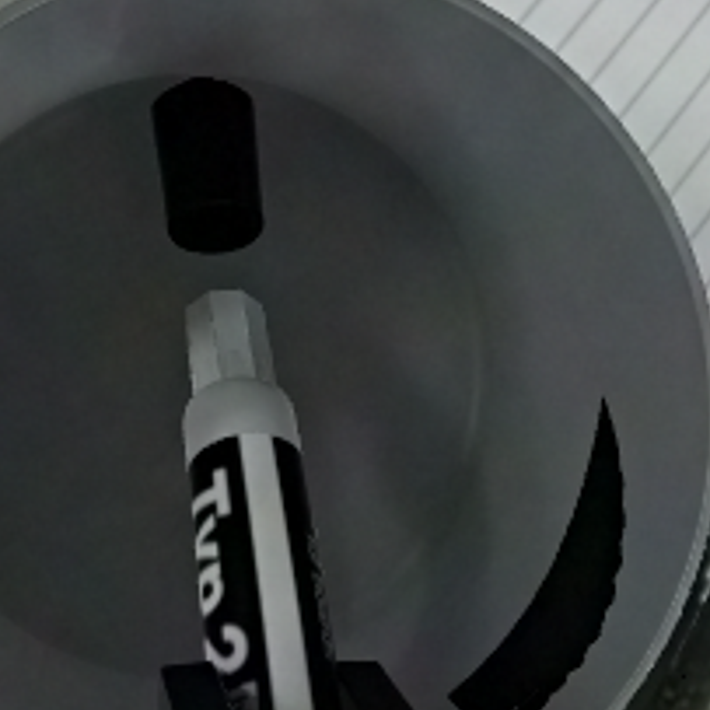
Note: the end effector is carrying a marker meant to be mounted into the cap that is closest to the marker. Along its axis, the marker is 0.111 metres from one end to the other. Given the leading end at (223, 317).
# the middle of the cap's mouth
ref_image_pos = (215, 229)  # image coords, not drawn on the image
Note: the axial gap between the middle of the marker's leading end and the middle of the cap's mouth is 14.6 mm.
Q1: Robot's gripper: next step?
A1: Swing the marker's tail end 2° to the left and 13° away from the viewer, pivoting on its leading end. Shift the marker 0.37 cm toward the viewer. Then guide it straight in.
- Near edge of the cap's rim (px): (213, 205)
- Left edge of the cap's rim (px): (175, 232)
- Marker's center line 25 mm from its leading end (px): (241, 439)
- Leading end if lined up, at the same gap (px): (223, 305)
